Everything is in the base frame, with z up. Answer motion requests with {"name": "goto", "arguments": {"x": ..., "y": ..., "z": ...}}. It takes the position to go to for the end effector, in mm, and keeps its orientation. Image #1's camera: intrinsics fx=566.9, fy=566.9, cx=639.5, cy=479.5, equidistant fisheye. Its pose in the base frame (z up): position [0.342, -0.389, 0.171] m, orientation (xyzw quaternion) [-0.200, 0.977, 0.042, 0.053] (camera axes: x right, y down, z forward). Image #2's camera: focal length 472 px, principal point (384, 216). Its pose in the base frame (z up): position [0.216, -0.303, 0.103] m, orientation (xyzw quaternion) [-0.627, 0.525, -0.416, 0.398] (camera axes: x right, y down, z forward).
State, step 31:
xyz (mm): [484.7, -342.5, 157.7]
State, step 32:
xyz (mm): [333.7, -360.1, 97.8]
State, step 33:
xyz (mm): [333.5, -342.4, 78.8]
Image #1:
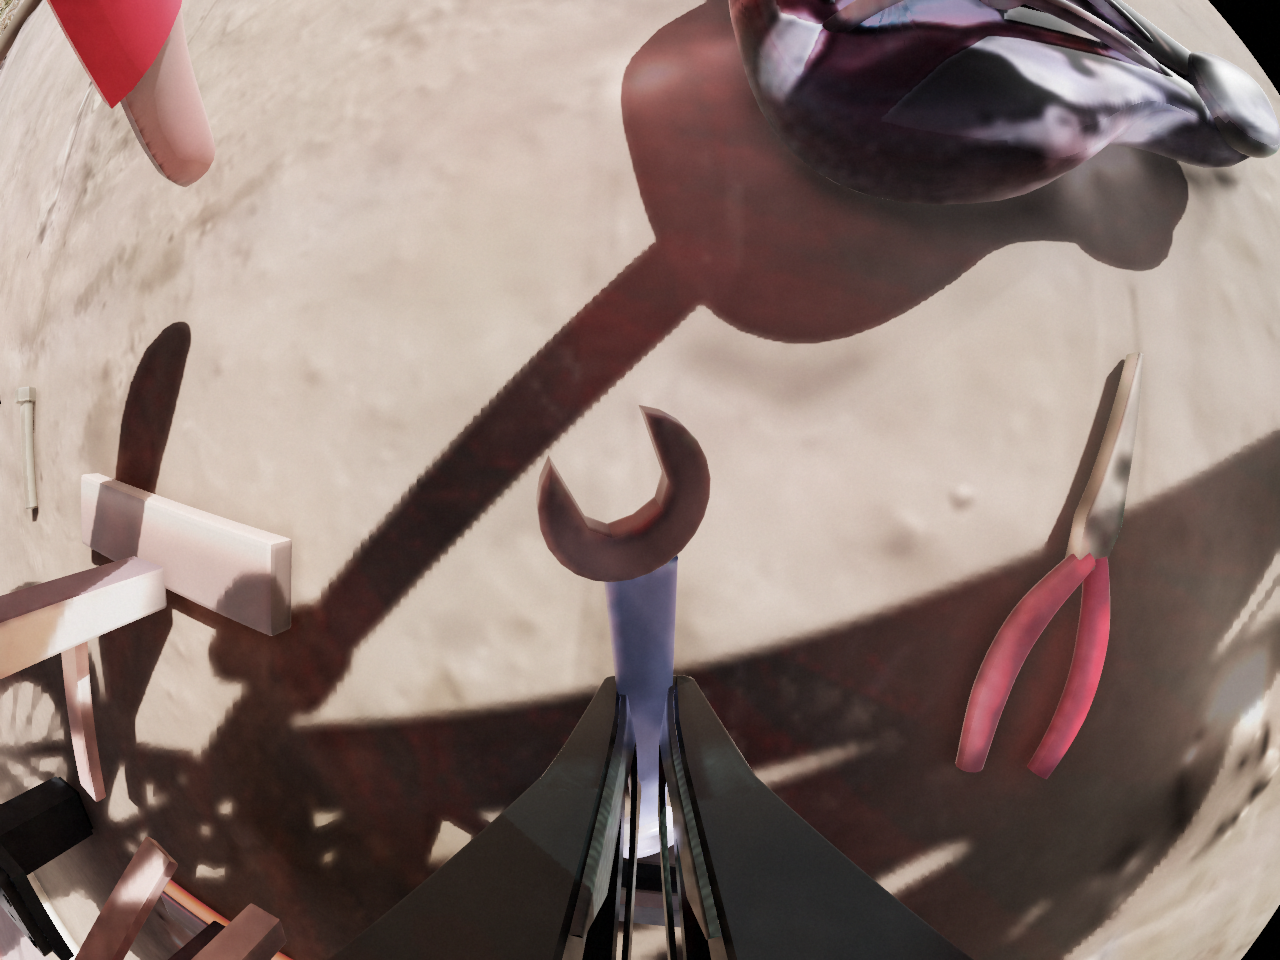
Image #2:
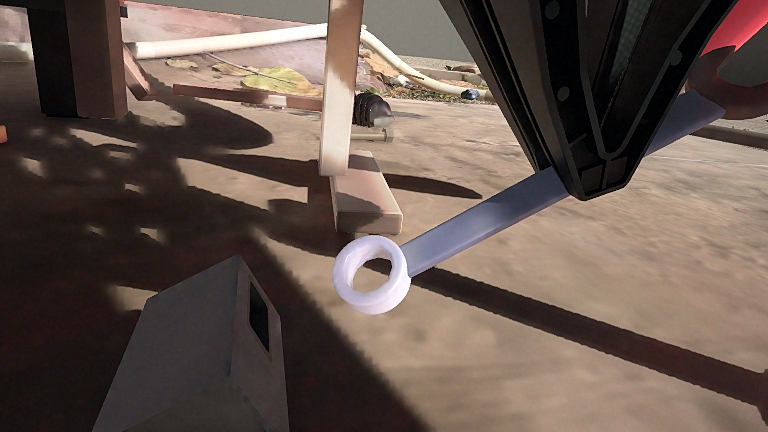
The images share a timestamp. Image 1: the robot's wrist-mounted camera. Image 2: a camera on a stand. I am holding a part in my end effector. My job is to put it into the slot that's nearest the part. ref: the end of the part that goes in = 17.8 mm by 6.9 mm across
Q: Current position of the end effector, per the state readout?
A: [333.5, -342.4, 78.8]

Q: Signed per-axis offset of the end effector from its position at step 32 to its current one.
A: [-0.2, 17.7, -19.0]

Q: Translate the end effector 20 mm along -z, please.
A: {"name": "goto", "arguments": {"x": 333.5, "y": -342.4, "z": 58.8}}
